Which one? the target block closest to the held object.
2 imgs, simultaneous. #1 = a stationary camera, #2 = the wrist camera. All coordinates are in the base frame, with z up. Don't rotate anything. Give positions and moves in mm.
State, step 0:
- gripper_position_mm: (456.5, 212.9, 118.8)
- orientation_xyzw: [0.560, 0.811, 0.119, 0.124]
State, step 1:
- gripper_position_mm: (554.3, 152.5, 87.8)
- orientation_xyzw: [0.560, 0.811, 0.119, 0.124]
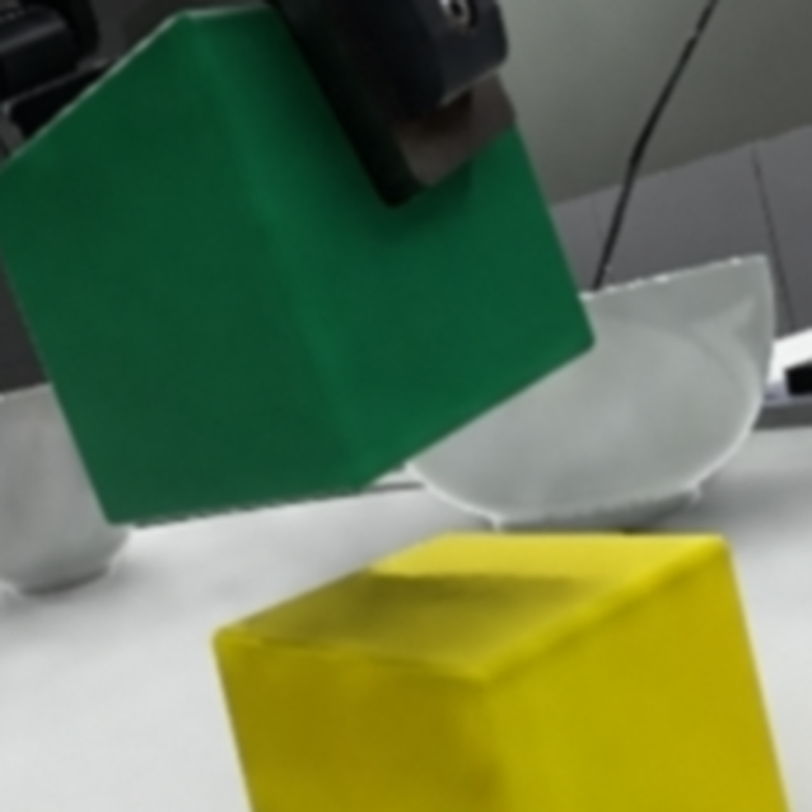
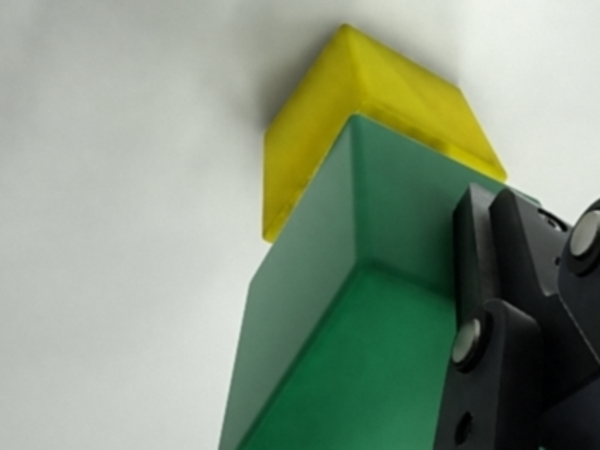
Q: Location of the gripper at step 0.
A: (456.5, 212.9, 118.8)

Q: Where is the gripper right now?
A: (554.3, 152.5, 87.8)

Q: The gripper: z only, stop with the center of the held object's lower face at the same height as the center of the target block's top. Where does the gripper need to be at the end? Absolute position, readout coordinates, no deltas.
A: (554.3, 152.5, 66.5)

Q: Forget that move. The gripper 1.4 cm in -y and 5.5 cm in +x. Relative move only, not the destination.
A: (55.0, -14.0, 0.0)
